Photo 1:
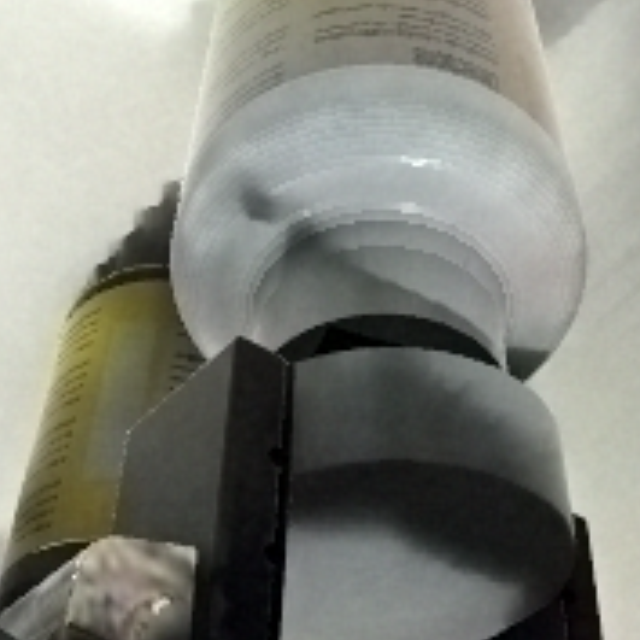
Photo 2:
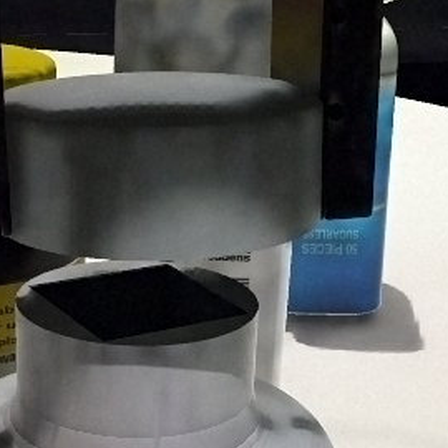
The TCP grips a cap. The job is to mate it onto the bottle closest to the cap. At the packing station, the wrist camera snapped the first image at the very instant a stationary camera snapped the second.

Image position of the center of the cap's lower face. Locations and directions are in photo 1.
(384,464)
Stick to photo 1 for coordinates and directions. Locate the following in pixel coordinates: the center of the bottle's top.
(380,407)
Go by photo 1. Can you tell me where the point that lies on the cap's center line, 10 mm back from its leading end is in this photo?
(386,538)
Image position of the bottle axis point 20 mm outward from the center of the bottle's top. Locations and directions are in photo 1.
(382,539)
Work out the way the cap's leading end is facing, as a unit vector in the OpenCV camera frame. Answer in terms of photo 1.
[0.03, -0.53, 0.85]
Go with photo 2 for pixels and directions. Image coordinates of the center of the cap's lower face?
(161,214)
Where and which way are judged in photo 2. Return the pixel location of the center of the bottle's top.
(138,299)
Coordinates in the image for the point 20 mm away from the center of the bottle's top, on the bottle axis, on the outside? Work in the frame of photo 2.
(141,145)
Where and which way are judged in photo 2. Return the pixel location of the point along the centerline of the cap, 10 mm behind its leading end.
(158,133)
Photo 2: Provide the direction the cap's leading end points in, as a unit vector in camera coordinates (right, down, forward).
[0.00, 0.94, 0.34]
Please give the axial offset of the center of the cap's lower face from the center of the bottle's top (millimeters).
12 mm
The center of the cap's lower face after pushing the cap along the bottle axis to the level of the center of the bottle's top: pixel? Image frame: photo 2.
(158,306)
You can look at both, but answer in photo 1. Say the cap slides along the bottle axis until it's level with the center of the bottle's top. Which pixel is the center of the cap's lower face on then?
(383,387)
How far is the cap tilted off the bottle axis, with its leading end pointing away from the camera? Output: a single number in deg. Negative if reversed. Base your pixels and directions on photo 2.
-2
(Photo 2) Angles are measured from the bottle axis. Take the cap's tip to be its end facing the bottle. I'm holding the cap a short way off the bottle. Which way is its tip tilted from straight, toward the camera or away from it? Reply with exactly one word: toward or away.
toward
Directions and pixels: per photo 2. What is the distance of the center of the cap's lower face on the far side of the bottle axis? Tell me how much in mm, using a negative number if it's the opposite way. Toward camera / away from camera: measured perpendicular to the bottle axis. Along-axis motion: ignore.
-2
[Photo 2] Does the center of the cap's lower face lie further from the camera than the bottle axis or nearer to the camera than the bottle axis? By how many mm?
Nearer, 2 mm
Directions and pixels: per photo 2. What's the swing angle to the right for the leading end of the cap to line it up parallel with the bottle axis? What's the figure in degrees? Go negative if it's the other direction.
-3
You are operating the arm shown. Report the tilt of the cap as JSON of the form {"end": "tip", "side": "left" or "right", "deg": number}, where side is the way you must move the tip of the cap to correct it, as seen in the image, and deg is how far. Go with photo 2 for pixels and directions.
{"end": "tip", "side": "left", "deg": 3}
